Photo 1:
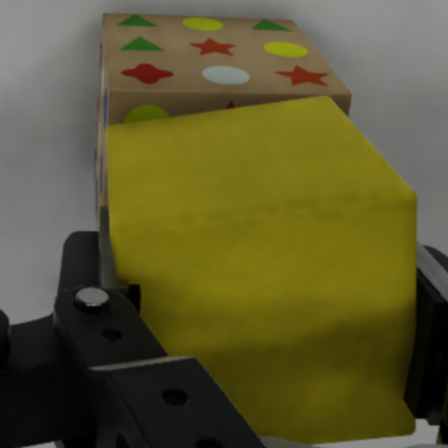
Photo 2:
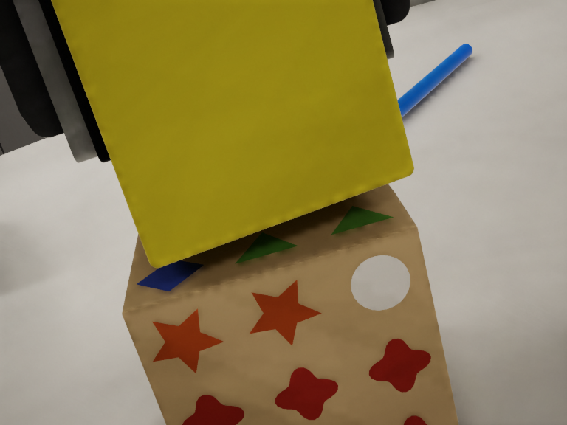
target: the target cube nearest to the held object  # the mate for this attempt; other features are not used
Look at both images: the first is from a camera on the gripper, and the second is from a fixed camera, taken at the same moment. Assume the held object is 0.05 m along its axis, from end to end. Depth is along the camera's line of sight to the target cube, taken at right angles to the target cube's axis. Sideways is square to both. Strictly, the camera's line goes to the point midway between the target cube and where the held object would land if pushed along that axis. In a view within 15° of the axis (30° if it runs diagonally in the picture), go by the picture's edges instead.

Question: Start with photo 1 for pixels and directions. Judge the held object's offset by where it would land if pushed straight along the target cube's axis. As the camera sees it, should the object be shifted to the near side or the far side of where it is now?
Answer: the near side

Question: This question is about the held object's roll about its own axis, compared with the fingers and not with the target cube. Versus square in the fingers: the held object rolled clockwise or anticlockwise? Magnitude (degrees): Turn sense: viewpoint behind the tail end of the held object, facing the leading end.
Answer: Anticlockwise, 10°

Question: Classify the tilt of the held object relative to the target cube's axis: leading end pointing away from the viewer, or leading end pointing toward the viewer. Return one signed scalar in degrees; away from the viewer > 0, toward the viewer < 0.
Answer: 6

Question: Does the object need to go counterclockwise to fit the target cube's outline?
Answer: No

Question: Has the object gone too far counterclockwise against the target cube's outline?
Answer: Yes
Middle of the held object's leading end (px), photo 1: (225, 208)
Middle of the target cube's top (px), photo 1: (219, 196)
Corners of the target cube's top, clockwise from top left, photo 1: (109, 90), (357, 95), (315, 290), (99, 285)
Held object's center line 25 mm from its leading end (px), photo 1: (244, 263)
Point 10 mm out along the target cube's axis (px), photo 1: (227, 220)
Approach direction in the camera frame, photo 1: [0.01, -0.46, 0.89]
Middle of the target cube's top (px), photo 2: (259, 210)
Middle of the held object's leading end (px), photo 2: (258, 194)
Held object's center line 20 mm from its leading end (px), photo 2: (228, 100)
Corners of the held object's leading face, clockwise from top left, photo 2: (135, 209), (331, 140), (419, 174), (152, 272)
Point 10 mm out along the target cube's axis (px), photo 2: (246, 165)
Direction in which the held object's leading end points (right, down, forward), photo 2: [0.28, 0.92, 0.29]
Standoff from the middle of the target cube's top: 3.7 mm
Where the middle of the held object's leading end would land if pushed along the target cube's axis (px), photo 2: (263, 210)
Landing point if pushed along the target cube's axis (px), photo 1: (222, 199)

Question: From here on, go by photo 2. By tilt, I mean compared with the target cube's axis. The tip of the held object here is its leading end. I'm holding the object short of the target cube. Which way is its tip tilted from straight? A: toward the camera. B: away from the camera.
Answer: A

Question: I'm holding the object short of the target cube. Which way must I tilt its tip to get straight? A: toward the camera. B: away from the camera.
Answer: B
